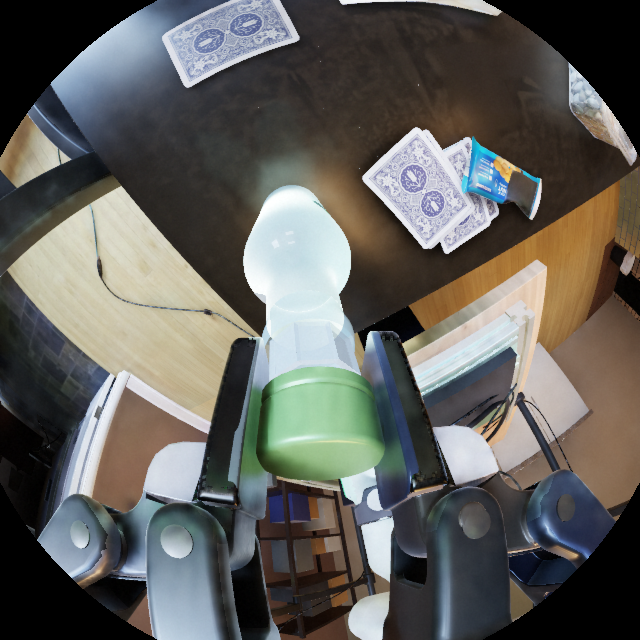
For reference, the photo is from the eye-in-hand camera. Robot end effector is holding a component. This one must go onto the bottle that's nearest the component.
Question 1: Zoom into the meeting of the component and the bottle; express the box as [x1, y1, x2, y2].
[230, 340, 400, 510]
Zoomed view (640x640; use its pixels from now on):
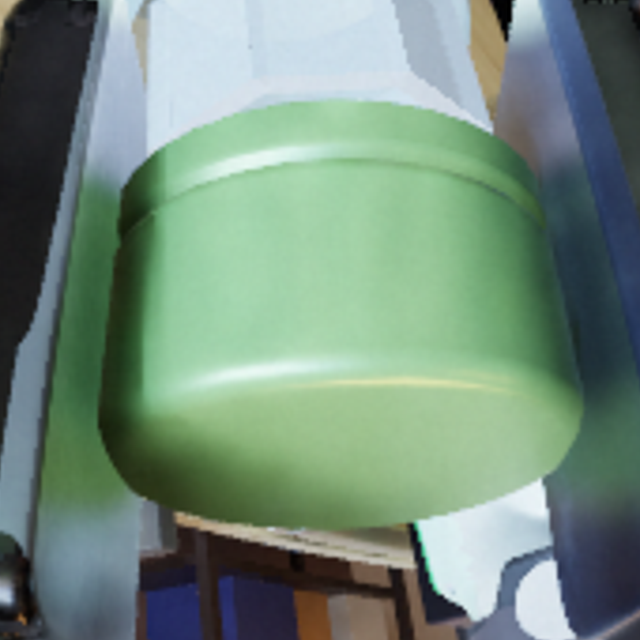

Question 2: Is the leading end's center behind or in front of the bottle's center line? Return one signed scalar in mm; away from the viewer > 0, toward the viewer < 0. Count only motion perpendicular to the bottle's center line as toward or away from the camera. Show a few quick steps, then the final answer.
Leading end at (329, 237), bottle at (320, 185)
Gap along the axis ≈ 1.9 mm
Pushed straight on, it lands at (326, 213)
Its miss has a component of 28.5 px away from the viewer
Scale that way ≈ 8.62 px/mm
Offset = 28.5 / 8.62 = 3.3 mm
Final answer: 3.3

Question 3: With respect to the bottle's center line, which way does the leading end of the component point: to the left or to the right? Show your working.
Leading end at (329, 237)
10 mm back along its center line: (337, 378)
If it were straight, that would be at (351, 378)
The difference has a component of 14.1 px to the left
At about 17.35 px/mm, that's 14.1 / 17.35 = 0.8 mm
Its rear end leans asin(0.8 / 10) = 5° that way, so its leading end points to the right
Final answer: right

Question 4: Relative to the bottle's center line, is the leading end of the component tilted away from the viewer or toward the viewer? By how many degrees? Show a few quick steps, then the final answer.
If it were straight, the component would be seen about 59° from end-on
It's seen about 57° from end-on
Its rear end leans 59 - 57 = 2° toward the viewer, so its leading end points away from the viewer
Final answer: away, 2 degrees
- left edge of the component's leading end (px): (120, 248)
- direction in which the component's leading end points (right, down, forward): [-0.05, -0.61, 0.79]
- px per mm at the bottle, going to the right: 16.0
